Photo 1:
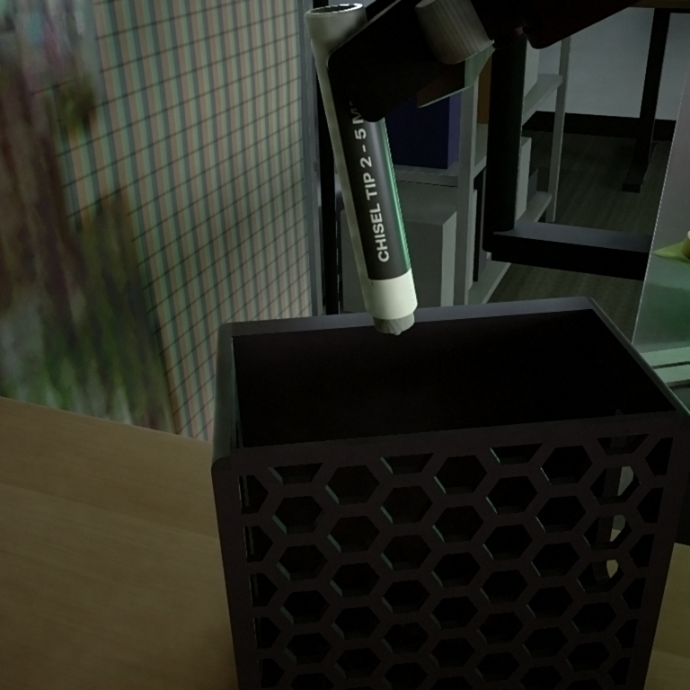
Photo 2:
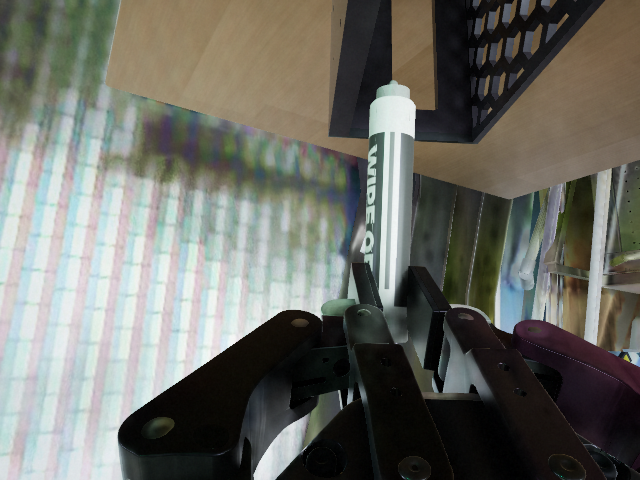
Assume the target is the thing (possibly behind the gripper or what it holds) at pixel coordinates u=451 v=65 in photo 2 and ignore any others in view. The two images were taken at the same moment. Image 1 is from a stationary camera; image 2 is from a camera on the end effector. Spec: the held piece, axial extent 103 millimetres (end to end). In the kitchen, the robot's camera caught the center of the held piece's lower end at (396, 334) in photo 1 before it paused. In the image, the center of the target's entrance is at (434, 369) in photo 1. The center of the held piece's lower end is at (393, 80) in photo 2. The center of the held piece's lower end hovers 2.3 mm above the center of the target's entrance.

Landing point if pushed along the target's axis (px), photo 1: (396, 340)
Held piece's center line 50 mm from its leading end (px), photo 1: (370, 190)
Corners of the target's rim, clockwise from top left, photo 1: (231, 335), (592, 308), (677, 410), (229, 449)
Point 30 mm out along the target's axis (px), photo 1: (437, 281)
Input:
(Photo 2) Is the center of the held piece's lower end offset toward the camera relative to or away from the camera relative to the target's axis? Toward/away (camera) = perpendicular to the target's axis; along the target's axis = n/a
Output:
Away
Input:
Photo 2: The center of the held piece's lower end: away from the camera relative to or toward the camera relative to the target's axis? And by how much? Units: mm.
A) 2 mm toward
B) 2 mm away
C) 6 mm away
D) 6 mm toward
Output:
B
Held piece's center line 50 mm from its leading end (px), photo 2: (388, 205)
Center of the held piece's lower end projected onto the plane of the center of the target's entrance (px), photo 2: (393, 75)
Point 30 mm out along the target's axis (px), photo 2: (454, 137)
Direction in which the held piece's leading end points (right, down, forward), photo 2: [0.05, -1.00, 0.08]
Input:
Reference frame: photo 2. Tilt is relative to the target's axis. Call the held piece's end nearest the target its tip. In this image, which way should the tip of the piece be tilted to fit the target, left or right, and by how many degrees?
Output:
Left, 3 degrees
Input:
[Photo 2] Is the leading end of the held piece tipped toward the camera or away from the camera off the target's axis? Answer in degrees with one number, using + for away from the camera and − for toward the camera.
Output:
-9
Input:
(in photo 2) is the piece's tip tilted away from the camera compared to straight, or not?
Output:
no
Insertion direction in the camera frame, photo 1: [0.03, 0.88, 0.48]
